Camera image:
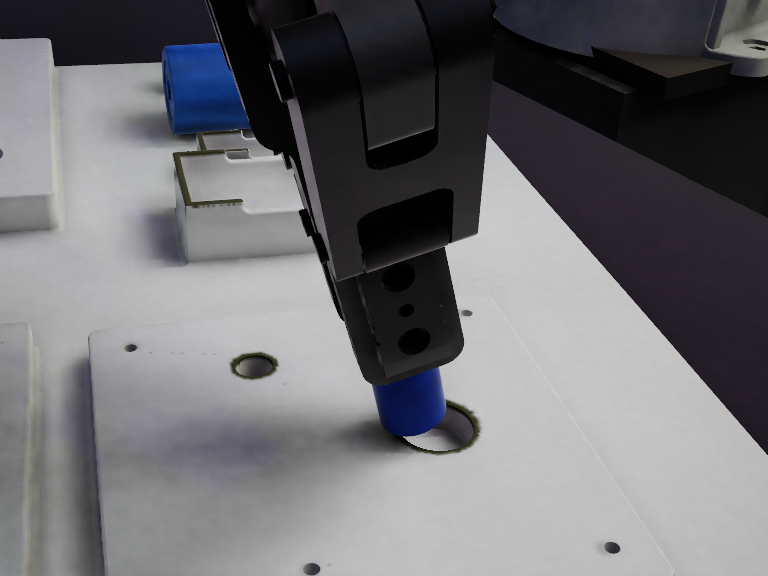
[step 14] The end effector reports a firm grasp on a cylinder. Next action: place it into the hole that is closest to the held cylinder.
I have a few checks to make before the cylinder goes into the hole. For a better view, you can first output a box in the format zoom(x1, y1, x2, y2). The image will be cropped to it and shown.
zoom(300, 300, 510, 510)
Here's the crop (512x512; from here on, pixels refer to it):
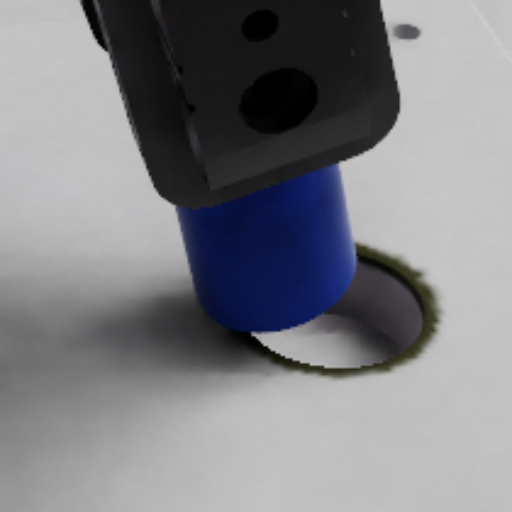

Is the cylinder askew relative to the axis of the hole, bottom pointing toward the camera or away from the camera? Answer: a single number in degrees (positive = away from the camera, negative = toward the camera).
8

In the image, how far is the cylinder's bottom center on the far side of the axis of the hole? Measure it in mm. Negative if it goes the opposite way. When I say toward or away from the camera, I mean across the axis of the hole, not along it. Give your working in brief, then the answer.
Bottom at (276, 276), hole at (330, 305)
Gap along the axis ≈ 4.7 mm
Pushed straight in, it lands at (273, 315)
Its miss has a component of 15.6 px toward the camera
Scale that way ≈ 6.57 px/mm
Offset = 15.6 / 6.57 = 2.4 mm
So: -2.4

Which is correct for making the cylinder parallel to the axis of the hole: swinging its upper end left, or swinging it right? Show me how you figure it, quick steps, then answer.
Bottom at (276, 276)
10 mm back along its center line: (260, 201)
If it were straight, that would be at (284, 191)
The difference has a component of 22.4 px left
At about 10.81 px/mm, that's 22.4 / 10.81 = 2.1 mm
Its upper end leans asin(2.1 / 10) = 12° that way, so its bottom points right
So: Right

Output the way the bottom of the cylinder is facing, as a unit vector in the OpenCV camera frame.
[0.17, 0.77, 0.61]

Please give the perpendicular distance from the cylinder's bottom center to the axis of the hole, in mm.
5.9 mm
